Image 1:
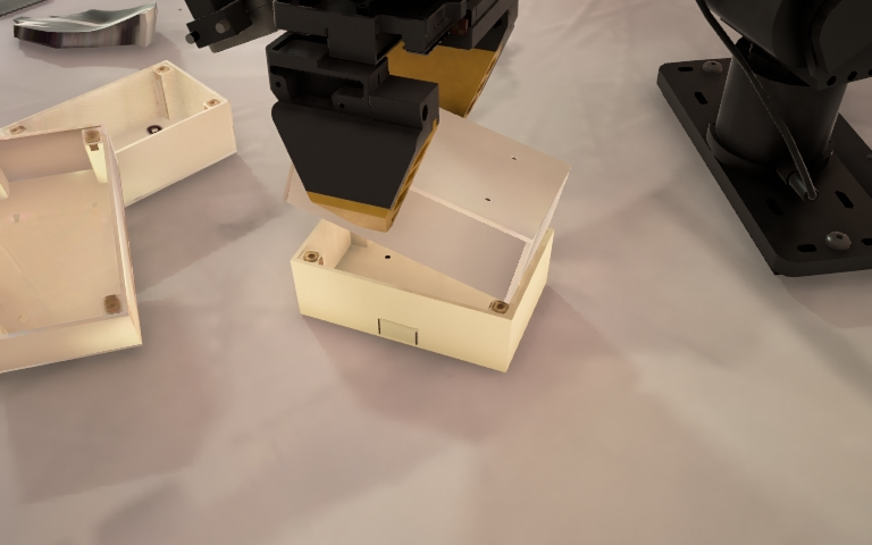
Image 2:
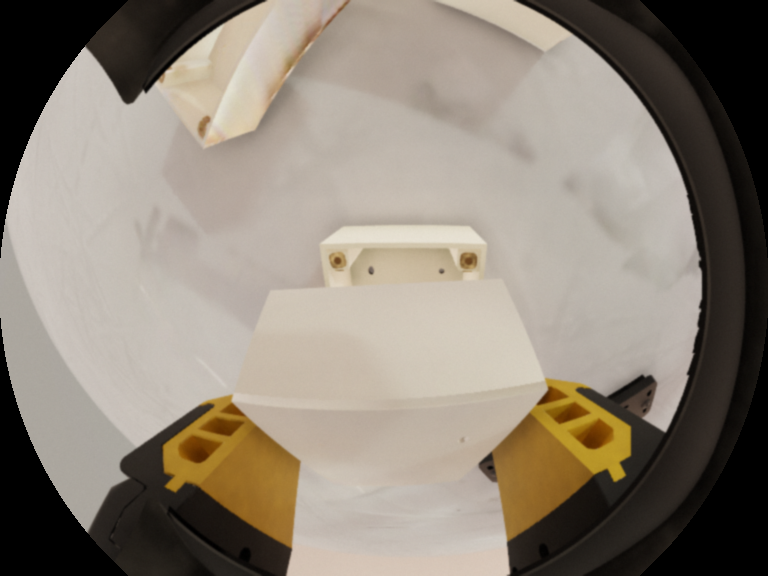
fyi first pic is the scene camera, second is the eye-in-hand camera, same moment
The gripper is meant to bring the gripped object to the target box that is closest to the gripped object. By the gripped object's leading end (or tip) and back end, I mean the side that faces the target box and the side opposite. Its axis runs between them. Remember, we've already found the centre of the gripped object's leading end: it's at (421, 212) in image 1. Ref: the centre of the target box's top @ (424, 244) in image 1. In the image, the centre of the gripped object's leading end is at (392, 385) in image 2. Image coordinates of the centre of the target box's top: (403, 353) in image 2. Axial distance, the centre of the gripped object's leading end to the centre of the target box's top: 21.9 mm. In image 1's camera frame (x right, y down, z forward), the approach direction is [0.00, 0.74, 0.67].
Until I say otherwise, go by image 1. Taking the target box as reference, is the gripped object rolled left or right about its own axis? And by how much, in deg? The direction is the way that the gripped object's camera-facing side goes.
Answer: 0 deg
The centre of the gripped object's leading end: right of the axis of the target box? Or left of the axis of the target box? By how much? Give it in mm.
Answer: 1.2 mm left
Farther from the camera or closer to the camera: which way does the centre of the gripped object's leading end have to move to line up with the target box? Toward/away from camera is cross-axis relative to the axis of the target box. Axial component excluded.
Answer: Farther
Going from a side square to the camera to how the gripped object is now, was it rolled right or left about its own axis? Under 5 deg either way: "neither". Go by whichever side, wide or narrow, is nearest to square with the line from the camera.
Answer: Left
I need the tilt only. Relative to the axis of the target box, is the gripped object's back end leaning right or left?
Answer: Right
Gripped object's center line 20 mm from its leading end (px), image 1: (432, 178)
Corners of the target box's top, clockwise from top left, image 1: (351, 180), (555, 228), (512, 320), (289, 260)
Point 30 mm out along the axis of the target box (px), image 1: (424, 195)
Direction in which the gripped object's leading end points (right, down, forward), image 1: [-0.25, 0.73, 0.64]
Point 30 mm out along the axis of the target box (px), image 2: (398, 400)
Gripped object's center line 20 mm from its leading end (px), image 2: (393, 429)
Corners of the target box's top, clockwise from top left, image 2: (318, 243), (487, 243), (457, 419), (349, 414)
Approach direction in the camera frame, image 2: [0.12, -0.44, 0.89]
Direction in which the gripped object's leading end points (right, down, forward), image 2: [-0.01, -0.64, 0.77]
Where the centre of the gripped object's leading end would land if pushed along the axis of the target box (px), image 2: (396, 352)
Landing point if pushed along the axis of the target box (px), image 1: (422, 248)
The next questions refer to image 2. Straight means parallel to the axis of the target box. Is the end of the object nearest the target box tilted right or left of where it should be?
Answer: left
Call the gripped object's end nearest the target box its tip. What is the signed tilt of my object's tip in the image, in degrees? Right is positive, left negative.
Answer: -8°
